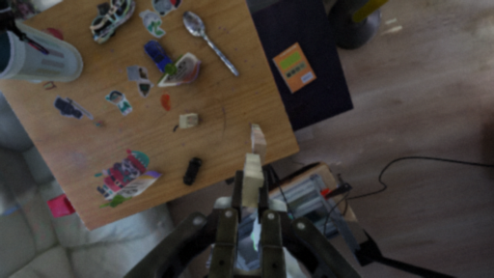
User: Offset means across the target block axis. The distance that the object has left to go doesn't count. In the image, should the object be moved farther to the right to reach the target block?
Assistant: Yes

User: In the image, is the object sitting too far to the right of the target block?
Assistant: No

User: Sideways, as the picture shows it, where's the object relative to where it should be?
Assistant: Too far left

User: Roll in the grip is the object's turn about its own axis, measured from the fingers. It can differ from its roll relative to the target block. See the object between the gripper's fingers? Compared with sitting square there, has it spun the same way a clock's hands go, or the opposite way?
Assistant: It has spun the same way as a clock's hands, by 7°.

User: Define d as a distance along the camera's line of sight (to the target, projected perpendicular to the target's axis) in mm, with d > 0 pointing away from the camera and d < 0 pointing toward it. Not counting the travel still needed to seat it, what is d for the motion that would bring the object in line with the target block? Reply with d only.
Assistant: -9.8

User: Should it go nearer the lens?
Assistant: Yes

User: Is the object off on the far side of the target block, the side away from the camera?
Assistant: Yes
